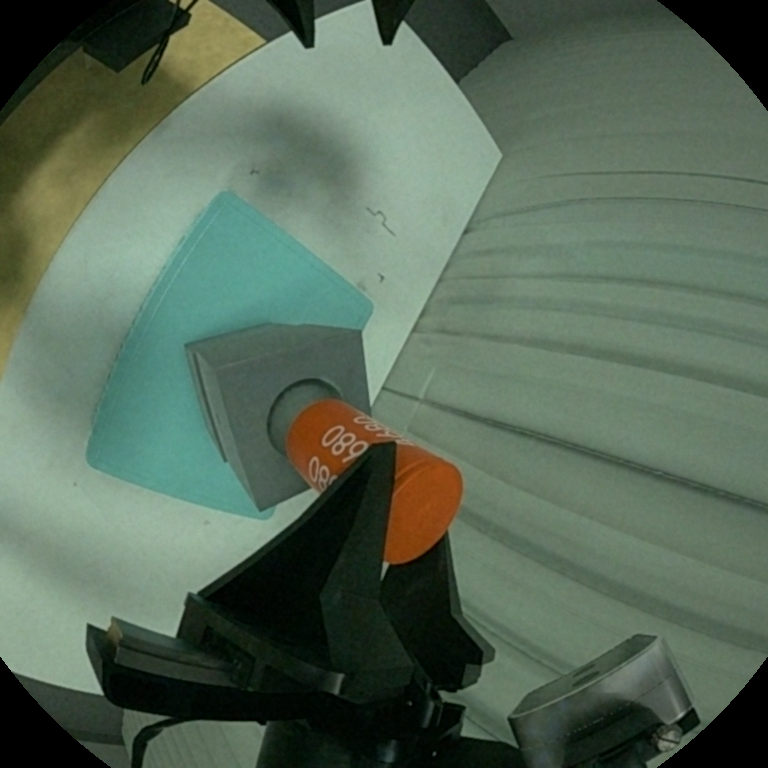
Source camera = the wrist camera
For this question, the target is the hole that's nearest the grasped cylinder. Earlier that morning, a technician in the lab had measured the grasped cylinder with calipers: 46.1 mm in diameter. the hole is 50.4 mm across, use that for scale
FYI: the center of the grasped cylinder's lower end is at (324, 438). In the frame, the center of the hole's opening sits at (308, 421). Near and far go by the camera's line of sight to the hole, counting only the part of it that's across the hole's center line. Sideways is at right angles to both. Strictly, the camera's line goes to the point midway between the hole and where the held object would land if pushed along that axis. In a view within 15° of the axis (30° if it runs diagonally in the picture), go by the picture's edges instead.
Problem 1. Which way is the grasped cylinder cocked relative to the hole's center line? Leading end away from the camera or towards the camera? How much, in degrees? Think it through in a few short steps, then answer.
If it were straight, the grasped cylinder would be seen about 37° from end-on
It's seen about 37° from end-on
Its rear end leans 37 - 37 = 0°
Final answer: 0°
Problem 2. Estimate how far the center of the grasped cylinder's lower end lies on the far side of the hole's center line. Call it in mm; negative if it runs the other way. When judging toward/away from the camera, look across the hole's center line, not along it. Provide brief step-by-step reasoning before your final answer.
Leading end at (324, 438), hole at (308, 421)
Gap along the axis ≈ 15.0 mm
Pushed straight in, it lands at (311, 430)
Its miss has a component of 7.7 px away from the camera
Scale that way ≈ 1.43 px/mm
Offset = 7.7 / 1.43 = 5.4 mm
Final answer: 5.4
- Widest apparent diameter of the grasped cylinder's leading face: 82 px
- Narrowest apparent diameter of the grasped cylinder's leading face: 67 px
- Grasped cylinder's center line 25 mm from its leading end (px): (347, 458)
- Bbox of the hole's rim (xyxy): [267, 378, 344, 461]
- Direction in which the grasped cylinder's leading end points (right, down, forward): [-0.60, -0.25, 0.76]
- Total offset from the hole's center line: 6.2 mm
